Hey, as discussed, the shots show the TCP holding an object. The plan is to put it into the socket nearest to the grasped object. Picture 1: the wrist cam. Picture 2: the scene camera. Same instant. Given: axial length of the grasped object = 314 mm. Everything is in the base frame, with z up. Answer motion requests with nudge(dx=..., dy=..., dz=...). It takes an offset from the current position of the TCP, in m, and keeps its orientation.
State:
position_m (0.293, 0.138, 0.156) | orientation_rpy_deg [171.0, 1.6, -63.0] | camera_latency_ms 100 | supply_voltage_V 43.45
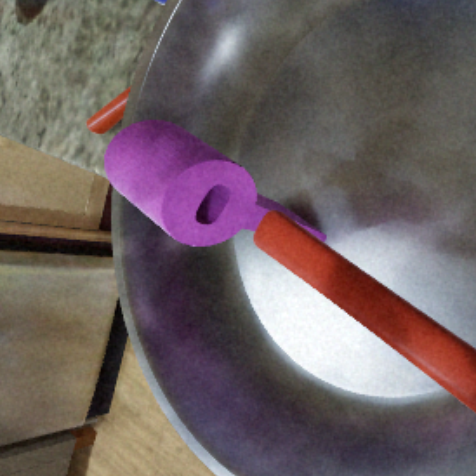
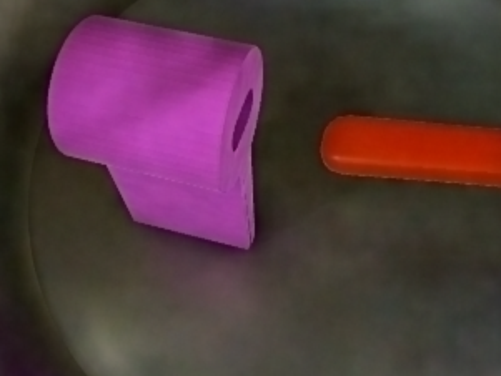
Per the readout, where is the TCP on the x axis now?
0.293
